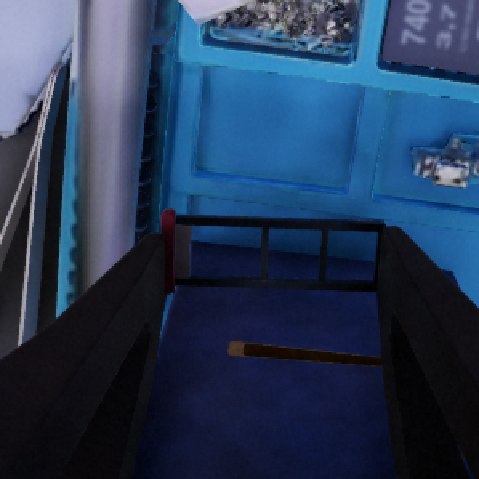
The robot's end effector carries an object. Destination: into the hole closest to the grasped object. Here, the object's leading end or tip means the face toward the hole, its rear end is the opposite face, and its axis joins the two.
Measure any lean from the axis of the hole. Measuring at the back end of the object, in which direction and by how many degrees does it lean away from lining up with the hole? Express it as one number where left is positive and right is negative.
+5°
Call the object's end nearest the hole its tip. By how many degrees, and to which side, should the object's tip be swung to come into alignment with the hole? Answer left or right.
5 degrees, left
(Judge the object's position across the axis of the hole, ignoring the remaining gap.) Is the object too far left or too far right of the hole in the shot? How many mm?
Left, 16.2 mm
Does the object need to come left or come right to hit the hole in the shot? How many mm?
Right, 16.2 mm
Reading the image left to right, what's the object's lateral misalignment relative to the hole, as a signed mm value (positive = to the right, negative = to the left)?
-16.2 mm
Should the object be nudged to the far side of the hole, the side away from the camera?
Yes
